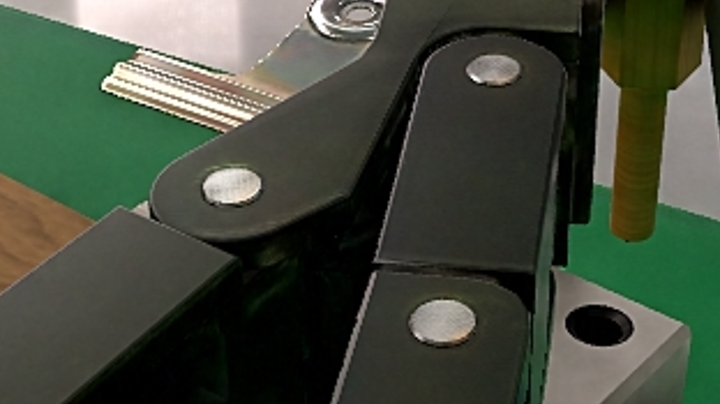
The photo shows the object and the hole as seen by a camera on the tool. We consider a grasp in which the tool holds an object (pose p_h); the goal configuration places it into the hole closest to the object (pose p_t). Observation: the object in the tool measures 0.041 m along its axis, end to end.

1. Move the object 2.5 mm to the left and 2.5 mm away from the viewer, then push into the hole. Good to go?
No. Swing the object's upper end 7 degrees away from the viewer, pivoting on its lower end. Then make that move, and slide it straight in.
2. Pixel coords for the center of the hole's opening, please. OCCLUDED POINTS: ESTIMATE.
[599, 325]
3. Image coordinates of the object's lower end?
[631, 232]
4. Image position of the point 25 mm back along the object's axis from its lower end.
[647, 46]
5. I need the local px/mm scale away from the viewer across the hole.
5.2
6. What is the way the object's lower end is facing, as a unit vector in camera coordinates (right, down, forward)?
[-0.03, 0.83, 0.56]
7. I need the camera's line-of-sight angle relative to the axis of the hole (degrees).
54 degrees
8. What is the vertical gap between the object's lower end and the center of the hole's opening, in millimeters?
14.8 mm
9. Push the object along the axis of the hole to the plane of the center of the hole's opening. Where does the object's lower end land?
[619, 340]
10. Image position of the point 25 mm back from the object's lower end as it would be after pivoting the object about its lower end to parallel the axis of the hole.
[654, 31]
